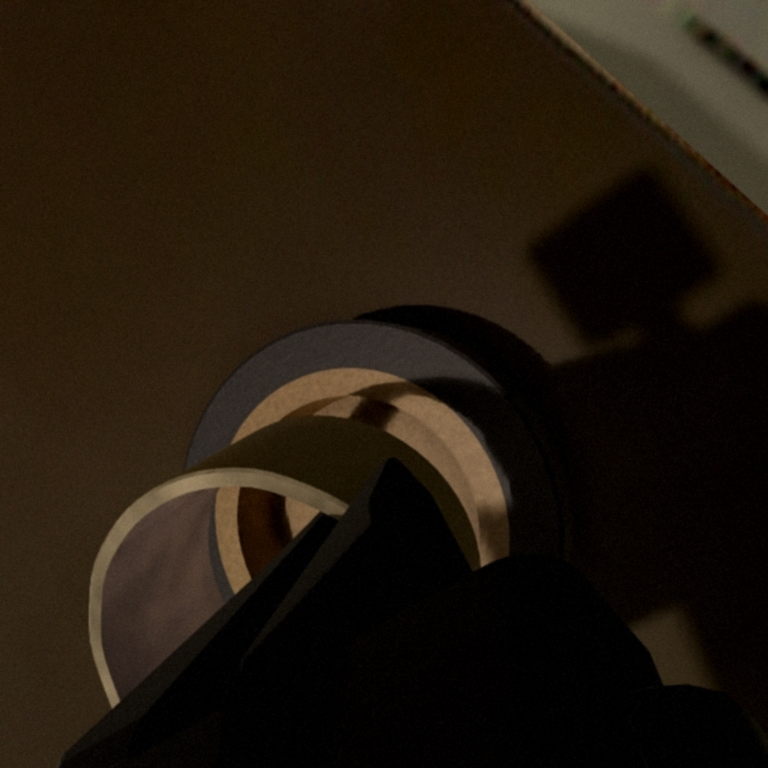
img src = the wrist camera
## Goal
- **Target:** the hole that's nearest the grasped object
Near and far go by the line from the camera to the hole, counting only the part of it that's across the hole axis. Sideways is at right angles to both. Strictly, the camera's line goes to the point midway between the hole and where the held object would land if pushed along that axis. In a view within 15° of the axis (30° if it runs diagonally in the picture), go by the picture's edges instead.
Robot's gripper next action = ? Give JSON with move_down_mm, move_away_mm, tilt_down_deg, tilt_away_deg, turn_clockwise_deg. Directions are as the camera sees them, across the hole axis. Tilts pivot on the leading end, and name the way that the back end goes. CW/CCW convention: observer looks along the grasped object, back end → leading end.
{"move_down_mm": -5.7, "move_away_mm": 7.0, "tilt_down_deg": -11, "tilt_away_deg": -1, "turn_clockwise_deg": 0}
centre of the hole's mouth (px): [349, 527]
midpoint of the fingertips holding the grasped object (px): [387, 490]
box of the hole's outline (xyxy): [237, 396, 479, 658]
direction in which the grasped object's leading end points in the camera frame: [0.26, -0.19, 0.95]
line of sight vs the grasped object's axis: 33°
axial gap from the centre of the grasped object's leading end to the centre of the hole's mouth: 33.7 mm
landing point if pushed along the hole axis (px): [374, 532]
